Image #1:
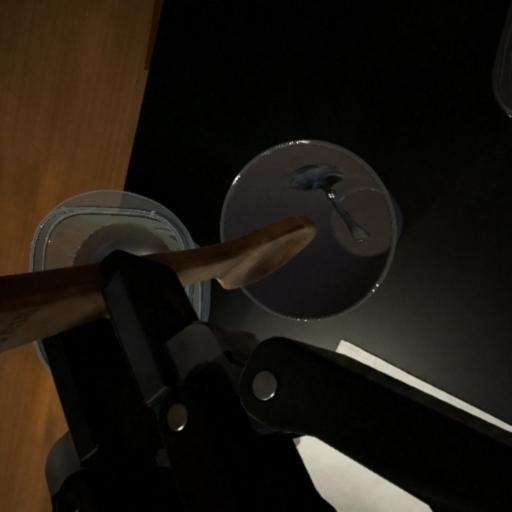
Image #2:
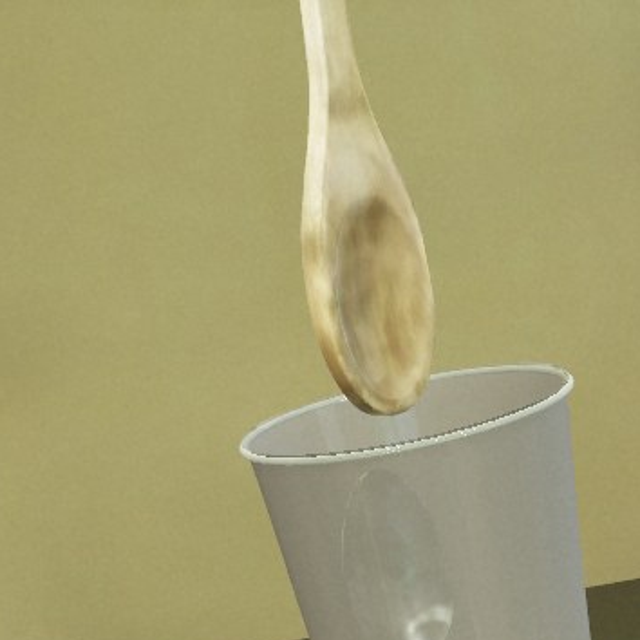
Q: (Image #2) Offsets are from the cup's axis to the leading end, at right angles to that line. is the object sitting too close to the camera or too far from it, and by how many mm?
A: too close to the camera, 10 mm
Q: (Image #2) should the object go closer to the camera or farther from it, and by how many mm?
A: farther from the camera, 10 mm
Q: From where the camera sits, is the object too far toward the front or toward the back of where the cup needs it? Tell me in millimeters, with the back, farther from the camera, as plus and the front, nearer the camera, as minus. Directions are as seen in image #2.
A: -10 mm
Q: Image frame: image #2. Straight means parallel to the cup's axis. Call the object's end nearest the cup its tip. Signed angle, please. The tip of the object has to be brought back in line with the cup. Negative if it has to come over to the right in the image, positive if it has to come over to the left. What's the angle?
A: -3°
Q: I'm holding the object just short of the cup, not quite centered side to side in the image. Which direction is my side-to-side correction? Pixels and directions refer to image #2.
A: Rightward.
